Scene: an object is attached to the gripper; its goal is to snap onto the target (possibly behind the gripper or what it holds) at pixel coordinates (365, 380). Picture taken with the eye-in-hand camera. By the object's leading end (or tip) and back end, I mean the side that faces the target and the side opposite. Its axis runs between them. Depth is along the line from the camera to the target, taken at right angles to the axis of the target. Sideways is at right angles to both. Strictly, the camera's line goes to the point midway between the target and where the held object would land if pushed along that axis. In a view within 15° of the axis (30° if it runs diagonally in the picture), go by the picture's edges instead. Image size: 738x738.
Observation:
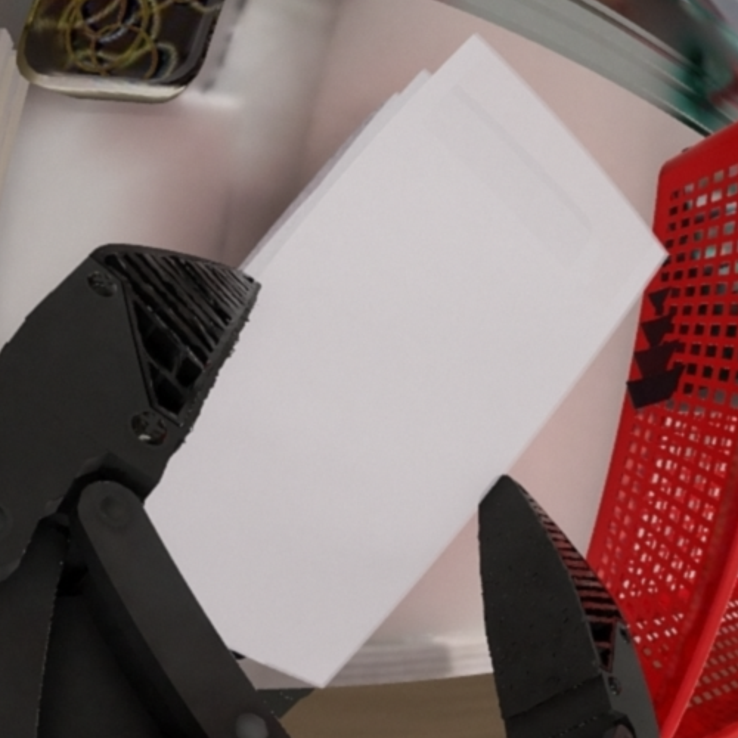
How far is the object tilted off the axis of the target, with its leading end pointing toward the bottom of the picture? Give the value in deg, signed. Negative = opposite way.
-6

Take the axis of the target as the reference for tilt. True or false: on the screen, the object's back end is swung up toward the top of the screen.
False

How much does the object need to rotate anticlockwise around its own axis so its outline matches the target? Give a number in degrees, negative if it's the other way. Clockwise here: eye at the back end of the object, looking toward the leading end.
+1

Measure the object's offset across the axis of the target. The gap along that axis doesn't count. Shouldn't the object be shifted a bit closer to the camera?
No

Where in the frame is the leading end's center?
[387, 393]

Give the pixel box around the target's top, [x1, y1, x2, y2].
[80, 66, 605, 664]

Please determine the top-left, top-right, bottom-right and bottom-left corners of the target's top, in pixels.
[424, 66], [605, 249], [320, 664], [80, 545]

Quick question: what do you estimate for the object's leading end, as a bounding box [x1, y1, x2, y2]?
[68, 34, 664, 684]

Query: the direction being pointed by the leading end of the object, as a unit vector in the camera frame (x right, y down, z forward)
[-0.31, -0.28, 0.91]

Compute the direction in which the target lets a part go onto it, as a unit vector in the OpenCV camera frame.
[-0.36, -0.20, 0.91]

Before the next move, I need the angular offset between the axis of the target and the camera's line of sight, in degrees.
20

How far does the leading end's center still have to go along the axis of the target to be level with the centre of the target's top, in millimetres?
21.5 mm

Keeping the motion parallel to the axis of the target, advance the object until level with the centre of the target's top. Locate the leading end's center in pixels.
[362, 380]

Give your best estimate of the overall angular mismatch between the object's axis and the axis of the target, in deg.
6
